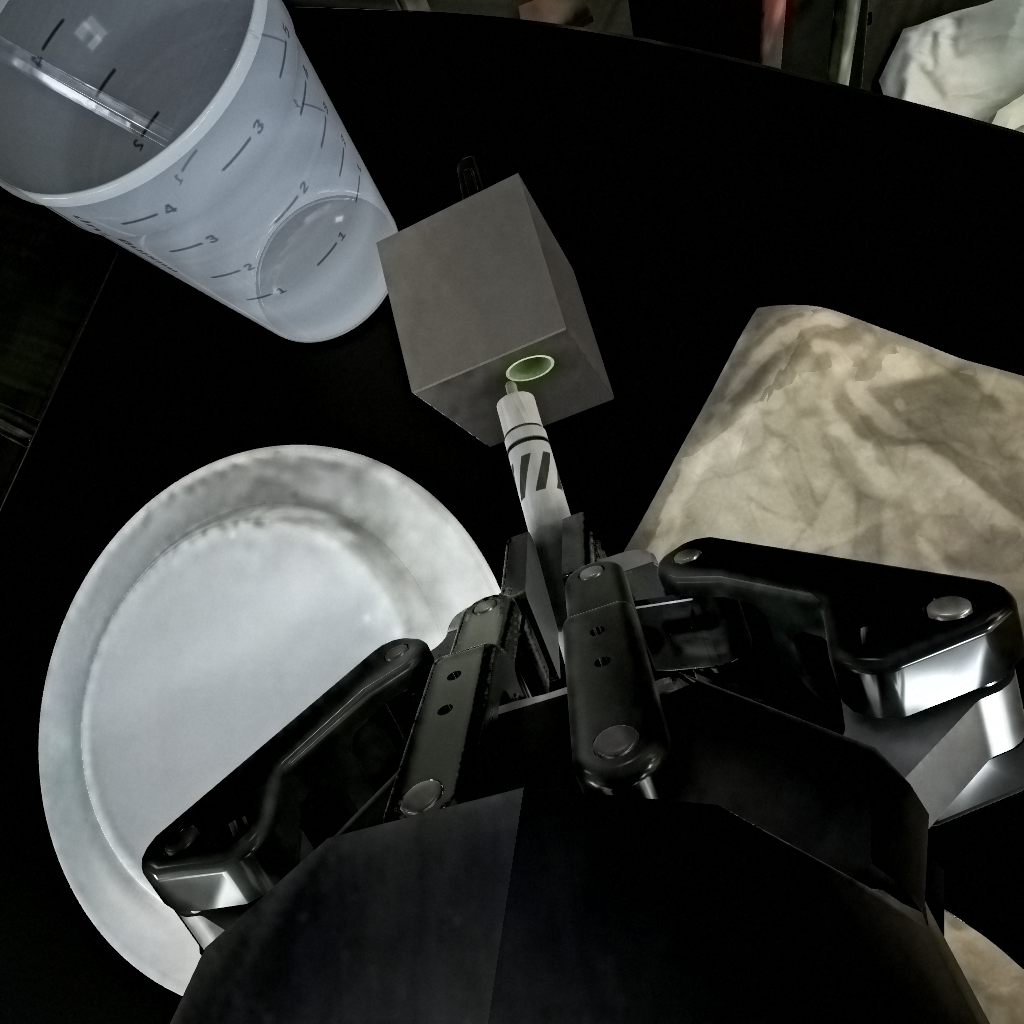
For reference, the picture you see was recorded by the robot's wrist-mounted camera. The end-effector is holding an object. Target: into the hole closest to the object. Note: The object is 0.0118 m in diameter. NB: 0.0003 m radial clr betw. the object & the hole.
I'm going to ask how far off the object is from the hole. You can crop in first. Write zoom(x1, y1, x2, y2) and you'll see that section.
zoom(390, 270, 640, 520)
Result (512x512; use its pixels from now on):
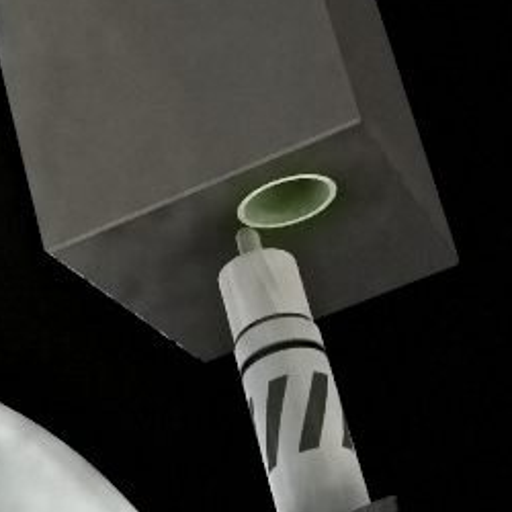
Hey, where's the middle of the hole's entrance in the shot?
[287, 201]
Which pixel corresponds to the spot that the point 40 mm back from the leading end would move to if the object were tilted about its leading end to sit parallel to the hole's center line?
[319, 495]
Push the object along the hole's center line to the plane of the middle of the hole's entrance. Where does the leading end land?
[241, 215]
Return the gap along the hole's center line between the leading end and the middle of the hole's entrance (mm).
2.1 mm
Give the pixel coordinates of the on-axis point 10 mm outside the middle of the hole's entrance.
[305, 265]
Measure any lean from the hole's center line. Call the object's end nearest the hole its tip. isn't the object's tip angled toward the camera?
no
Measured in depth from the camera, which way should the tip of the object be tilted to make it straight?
Toward the camera
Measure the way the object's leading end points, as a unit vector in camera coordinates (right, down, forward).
[-0.23, -0.88, 0.41]
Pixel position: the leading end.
[245, 229]
